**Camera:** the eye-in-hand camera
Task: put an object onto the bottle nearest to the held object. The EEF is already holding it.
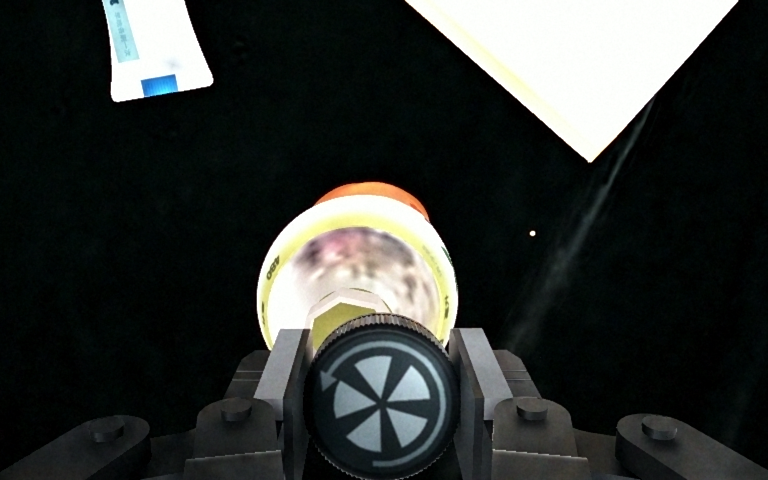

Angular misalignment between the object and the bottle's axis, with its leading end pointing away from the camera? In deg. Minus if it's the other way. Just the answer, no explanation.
6
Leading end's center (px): (381, 384)
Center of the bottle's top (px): (348, 345)
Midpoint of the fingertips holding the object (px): (381, 381)
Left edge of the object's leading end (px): (308, 377)
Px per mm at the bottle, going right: 3.9
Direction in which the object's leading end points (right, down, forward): [-0.01, -0.02, 1.00]
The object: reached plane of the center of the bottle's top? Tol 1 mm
No
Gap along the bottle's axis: 26 mm
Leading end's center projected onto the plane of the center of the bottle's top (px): (382, 351)
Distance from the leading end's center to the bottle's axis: 9 mm
